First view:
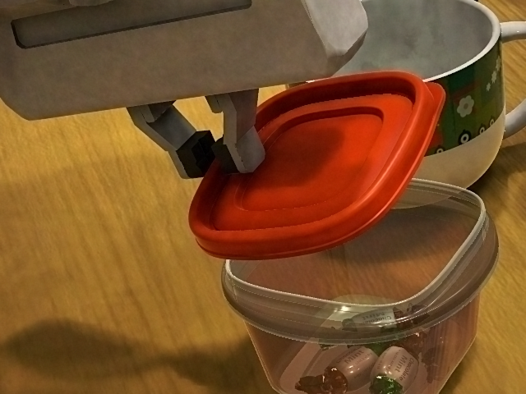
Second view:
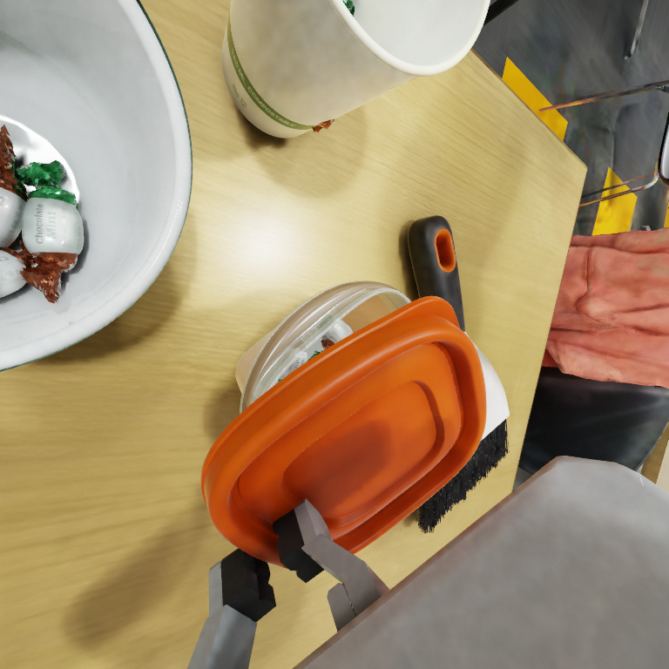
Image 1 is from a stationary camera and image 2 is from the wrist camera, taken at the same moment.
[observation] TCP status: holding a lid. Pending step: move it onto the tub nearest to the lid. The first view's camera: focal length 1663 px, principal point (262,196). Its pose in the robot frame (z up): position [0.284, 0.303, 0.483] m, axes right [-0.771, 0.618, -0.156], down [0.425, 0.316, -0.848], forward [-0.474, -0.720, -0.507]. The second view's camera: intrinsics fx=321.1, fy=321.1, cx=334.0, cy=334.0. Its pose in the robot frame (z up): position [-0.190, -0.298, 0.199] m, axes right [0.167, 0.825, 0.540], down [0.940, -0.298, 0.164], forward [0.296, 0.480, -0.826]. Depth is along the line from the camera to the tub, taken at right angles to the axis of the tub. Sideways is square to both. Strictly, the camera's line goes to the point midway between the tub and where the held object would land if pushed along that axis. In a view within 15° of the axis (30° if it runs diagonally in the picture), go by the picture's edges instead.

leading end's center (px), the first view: (321,168)
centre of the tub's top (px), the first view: (355,234)
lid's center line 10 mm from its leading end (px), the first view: (311,152)
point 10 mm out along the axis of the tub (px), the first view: (352,215)
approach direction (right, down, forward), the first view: [0.16, 0.85, 0.51]
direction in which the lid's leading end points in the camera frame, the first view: [0.47, 0.72, 0.51]
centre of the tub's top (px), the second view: (372,406)
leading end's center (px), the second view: (365,442)
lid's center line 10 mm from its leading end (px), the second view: (378,460)
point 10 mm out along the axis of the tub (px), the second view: (385,413)
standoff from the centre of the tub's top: 25 mm
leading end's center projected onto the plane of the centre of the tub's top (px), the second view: (333,419)
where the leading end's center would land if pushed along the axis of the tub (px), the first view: (328,213)

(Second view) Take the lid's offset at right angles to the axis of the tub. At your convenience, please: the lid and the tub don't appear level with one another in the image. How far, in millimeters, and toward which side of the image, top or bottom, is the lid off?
Toward the bottom, 15 mm

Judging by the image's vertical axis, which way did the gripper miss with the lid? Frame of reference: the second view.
Down

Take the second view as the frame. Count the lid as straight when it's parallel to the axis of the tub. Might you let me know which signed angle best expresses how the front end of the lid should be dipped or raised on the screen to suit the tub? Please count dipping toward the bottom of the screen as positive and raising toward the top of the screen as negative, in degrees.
+18°

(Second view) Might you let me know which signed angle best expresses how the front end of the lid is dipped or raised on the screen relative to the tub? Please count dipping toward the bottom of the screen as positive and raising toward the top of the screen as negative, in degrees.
-18°

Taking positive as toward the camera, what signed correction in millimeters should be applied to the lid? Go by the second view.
-18 mm

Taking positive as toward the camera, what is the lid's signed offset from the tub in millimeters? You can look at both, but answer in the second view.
+18 mm

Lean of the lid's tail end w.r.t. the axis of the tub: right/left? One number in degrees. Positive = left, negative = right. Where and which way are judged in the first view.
19

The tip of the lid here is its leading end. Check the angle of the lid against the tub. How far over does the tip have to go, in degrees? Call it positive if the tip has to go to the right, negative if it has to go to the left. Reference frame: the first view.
-19°
